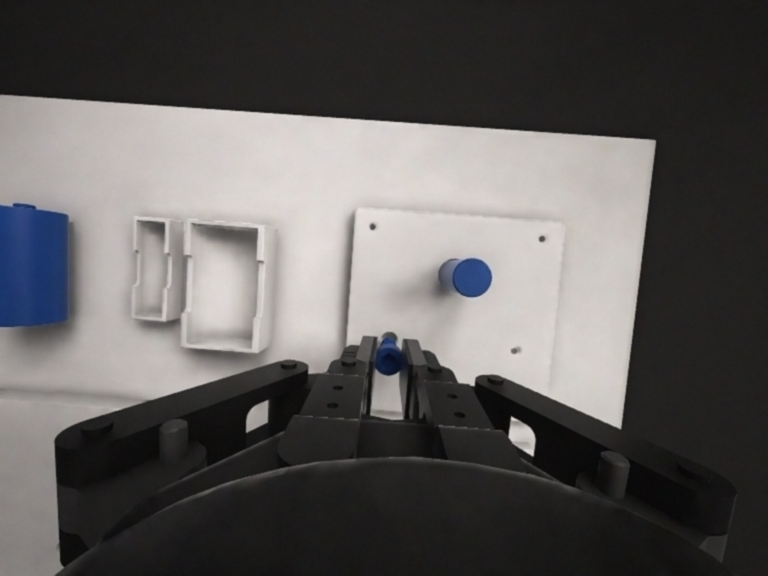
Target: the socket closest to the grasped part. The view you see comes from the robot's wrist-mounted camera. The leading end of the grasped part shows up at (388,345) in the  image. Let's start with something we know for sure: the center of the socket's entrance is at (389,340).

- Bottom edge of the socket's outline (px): (389,348)
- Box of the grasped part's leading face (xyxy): [380, 337, 396, 353]
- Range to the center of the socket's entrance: 18.6 cm
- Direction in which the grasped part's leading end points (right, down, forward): [0.01, -0.09, 1.00]
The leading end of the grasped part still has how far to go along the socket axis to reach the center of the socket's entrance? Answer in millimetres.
Can't tell exactly from nearly end-on: probably 0 to 14 mm. A side view would help.
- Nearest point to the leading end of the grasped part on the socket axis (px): (389,342)
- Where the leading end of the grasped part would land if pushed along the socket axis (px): (388,343)
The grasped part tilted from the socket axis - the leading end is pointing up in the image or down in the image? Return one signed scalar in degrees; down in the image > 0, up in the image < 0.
-2
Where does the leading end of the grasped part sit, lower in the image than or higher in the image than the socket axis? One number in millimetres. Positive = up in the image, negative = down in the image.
-1.6
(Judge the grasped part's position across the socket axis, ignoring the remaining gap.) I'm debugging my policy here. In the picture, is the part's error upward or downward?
Downward
